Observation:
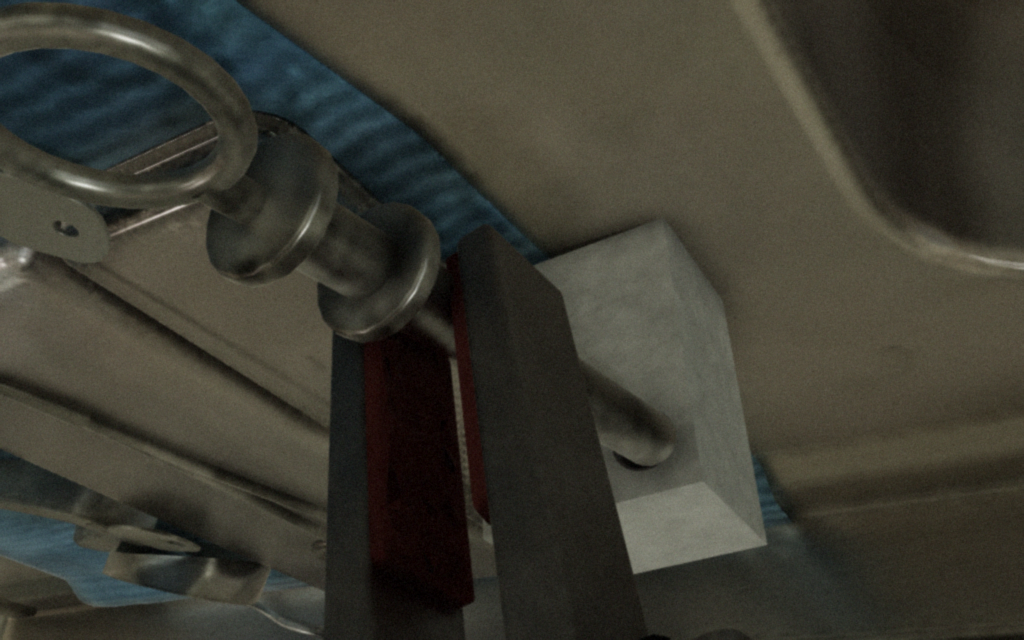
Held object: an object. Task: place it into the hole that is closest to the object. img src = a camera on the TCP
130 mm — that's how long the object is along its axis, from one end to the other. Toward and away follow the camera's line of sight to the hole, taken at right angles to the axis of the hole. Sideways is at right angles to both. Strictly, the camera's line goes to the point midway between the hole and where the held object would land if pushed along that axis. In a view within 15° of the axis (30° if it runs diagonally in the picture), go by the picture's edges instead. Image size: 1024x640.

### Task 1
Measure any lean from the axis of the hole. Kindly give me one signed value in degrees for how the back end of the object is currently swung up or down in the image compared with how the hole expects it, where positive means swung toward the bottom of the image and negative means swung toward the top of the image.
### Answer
+7°

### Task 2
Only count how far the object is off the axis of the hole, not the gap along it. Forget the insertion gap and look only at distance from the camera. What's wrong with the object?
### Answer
Too close to the camera.

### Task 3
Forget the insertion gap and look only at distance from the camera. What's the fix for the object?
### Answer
Move it away from the camera.
